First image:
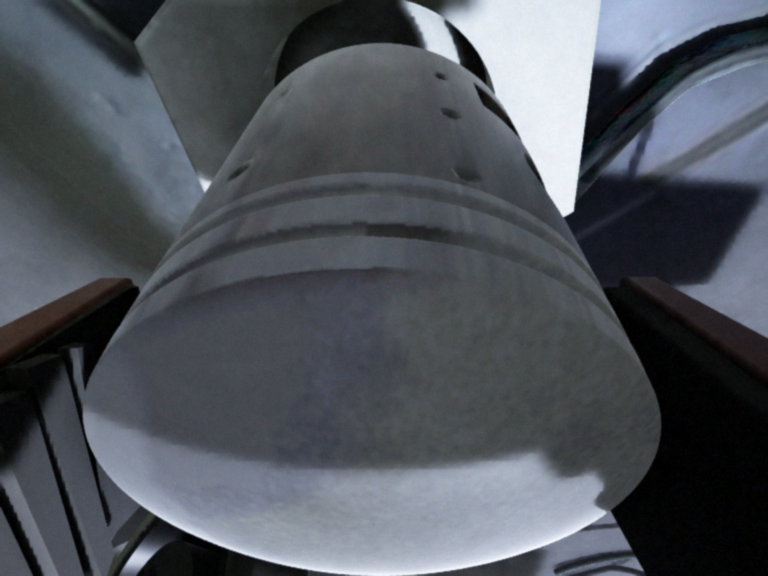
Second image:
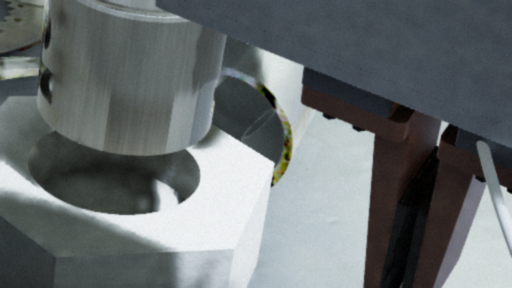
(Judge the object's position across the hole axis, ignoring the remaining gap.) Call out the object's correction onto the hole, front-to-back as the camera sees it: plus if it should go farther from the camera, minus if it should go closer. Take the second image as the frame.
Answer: +3.2 mm
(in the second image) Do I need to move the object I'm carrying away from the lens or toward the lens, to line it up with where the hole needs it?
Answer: I need to move it away from the lens.
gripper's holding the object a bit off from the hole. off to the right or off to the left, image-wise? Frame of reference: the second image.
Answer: to the right
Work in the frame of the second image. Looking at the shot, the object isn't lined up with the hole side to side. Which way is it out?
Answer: Right
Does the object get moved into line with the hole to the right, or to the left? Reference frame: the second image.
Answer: left
